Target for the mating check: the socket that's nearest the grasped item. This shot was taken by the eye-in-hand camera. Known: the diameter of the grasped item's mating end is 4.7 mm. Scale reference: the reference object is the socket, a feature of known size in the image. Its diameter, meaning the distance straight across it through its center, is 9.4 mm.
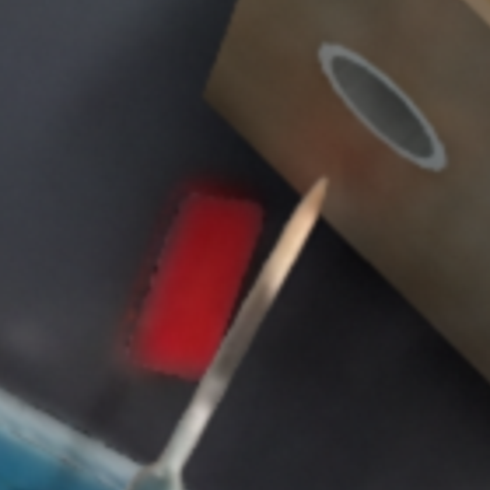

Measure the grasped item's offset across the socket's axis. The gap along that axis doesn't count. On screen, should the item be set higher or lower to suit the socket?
higher
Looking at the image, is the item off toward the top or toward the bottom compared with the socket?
It's off toward the bottom of the image.
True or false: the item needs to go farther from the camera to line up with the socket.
False
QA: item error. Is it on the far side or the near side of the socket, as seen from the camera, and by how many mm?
Far side, 7.7 mm
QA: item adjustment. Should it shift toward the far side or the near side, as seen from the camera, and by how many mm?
Near side, 7.7 mm
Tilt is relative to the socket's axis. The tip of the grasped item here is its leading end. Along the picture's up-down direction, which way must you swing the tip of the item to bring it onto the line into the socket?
Downward
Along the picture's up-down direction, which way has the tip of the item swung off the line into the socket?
Upward
